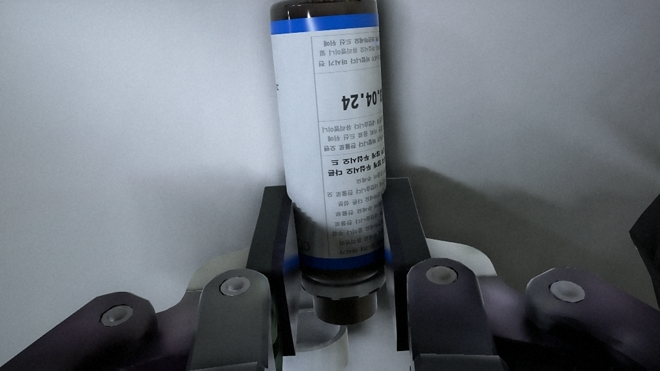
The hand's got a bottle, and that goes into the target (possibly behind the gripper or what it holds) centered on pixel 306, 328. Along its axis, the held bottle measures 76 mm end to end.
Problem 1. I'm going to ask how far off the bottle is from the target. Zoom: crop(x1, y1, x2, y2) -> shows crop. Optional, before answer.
crop(200, 71, 500, 371)
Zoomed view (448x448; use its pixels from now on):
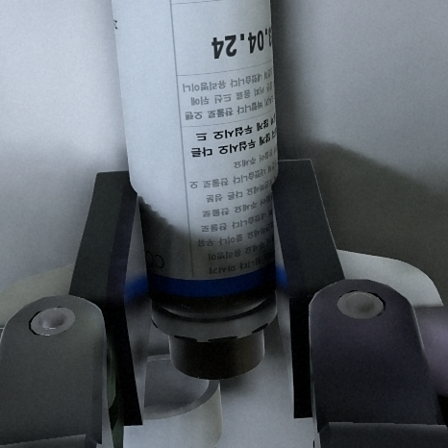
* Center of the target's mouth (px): [159, 384]
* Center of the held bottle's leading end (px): [217, 355]
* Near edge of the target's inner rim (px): [160, 413]
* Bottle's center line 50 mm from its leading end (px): [195, 70]
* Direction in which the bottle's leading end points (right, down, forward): [0.08, 0.96, 0.28]
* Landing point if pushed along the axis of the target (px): [220, 384]
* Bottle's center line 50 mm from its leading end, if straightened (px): [187, 70]
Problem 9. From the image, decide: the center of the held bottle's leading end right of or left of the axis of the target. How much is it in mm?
Right, 10.8 mm
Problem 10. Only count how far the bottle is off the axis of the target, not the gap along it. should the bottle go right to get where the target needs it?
no
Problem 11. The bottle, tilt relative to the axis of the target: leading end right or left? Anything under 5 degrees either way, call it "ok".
ok
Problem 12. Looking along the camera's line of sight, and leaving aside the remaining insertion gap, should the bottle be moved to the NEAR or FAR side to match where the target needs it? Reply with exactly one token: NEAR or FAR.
FAR
